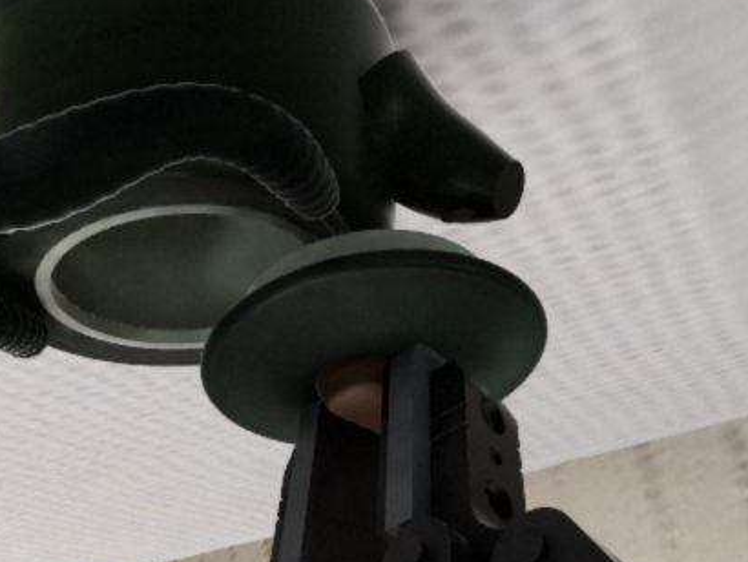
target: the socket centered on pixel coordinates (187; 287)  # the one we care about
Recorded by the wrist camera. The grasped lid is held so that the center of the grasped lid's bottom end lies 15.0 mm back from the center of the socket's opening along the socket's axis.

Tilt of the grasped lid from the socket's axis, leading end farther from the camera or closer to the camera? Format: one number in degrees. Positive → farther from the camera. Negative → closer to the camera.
8
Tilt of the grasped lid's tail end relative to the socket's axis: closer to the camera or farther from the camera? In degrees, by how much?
8 degrees closer
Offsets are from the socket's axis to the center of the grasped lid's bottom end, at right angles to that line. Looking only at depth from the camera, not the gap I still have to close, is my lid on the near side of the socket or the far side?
It's on the near side.
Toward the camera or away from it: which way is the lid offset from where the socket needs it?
Toward
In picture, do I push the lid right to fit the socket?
No
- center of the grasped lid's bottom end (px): (365, 308)
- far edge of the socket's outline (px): (202, 343)
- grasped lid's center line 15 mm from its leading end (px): (376, 378)
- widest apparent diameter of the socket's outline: 269 px
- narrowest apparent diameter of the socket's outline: 129 px
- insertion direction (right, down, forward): [-0.11, -0.89, 0.44]
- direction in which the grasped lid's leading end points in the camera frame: [-0.10, -0.82, 0.56]
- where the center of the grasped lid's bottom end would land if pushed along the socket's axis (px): (354, 239)
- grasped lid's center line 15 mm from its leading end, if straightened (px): (376, 383)
